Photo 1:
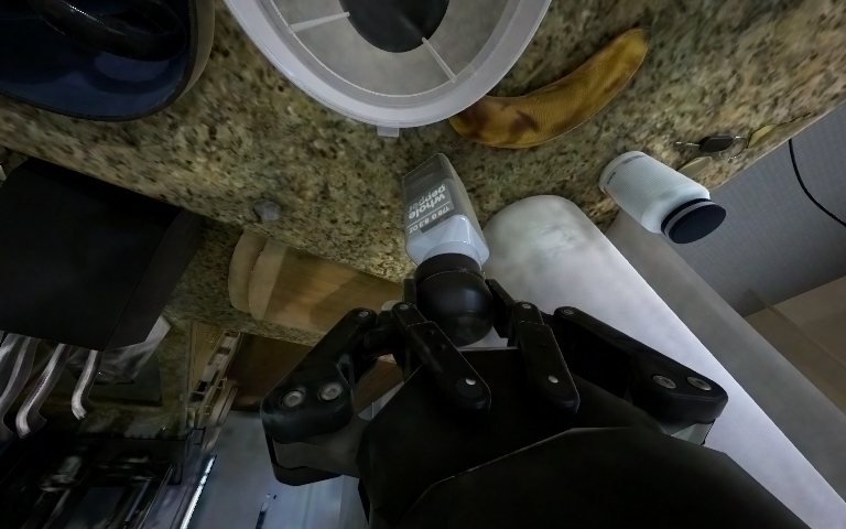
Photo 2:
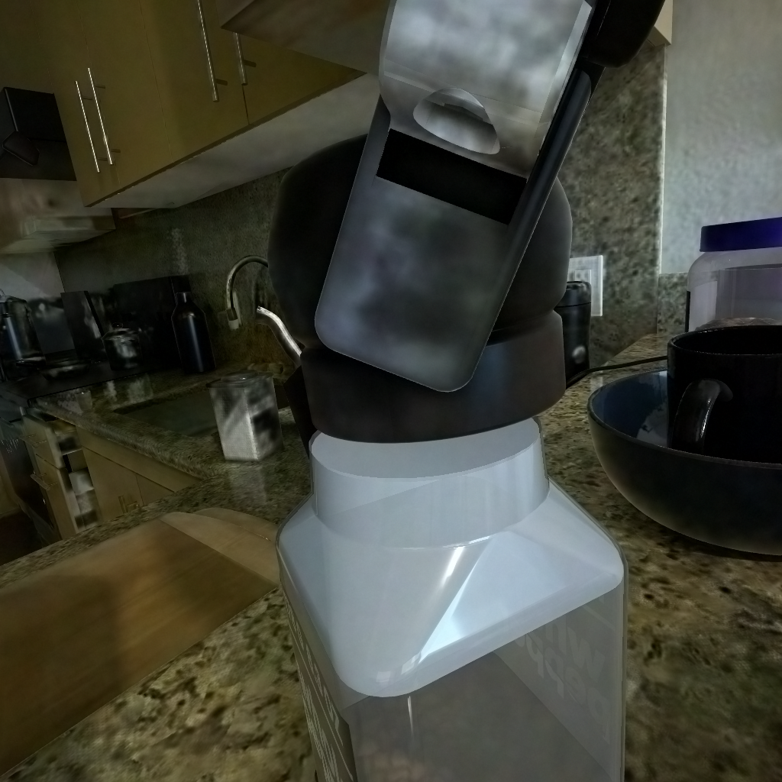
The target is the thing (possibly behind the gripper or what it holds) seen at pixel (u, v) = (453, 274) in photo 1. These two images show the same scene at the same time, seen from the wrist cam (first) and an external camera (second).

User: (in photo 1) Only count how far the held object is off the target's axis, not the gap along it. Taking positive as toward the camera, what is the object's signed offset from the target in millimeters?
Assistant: +3.5 mm
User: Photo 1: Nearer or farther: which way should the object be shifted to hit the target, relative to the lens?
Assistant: Farther
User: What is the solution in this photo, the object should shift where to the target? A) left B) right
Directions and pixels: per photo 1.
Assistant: B
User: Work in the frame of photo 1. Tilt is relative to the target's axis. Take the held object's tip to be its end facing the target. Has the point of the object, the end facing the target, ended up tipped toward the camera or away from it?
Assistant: Toward the camera
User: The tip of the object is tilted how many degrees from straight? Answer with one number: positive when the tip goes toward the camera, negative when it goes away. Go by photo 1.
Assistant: +2°
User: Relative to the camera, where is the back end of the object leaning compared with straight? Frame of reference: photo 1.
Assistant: Away from the camera
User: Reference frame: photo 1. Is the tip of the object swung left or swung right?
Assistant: It's swung right.
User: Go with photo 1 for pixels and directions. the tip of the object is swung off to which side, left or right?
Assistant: right
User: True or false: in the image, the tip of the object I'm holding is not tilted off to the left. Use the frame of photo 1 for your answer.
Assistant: True
